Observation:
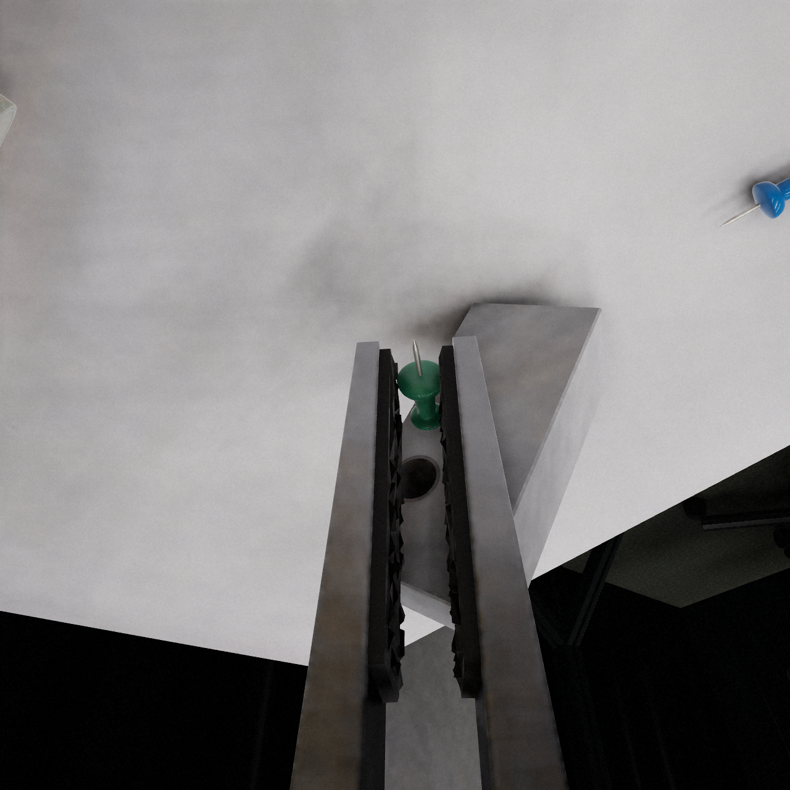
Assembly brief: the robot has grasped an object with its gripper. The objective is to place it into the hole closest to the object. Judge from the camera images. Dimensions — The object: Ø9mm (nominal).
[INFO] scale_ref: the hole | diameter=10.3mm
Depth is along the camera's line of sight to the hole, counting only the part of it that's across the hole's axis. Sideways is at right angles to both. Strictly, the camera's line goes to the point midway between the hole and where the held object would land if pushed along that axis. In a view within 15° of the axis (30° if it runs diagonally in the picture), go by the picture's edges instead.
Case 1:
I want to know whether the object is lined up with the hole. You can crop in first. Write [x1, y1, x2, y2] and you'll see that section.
[310, 250, 570, 510]
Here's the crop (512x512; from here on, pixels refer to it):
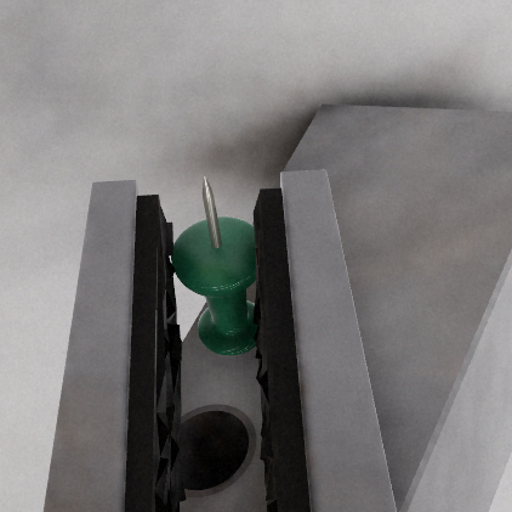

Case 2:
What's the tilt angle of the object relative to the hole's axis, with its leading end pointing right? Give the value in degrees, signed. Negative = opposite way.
-11

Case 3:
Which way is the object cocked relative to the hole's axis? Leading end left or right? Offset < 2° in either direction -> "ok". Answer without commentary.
Left

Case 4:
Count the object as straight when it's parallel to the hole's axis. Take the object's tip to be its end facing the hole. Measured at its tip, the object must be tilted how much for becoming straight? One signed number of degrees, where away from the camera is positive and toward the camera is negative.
-9°

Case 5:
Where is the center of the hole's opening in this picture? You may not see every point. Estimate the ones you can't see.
(205, 449)

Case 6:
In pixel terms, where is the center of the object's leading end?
(232, 328)

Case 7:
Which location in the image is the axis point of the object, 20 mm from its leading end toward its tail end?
(206, 192)

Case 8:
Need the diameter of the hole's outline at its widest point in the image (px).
92 px

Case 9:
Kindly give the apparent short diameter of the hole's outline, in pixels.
72 px

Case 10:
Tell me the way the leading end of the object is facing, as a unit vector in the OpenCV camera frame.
[0.16, 0.63, 0.76]

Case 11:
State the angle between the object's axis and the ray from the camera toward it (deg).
37°

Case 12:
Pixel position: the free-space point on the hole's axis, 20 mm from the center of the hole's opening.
(132, 344)

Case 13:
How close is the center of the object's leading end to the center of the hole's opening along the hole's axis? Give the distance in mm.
14.8 mm

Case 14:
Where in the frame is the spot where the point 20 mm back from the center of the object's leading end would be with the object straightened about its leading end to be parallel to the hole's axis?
(154, 194)

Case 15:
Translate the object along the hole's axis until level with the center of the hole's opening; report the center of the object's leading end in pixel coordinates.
(277, 408)

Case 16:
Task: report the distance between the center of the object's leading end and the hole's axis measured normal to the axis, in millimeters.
9.4 mm

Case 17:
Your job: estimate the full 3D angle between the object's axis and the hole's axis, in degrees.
14°
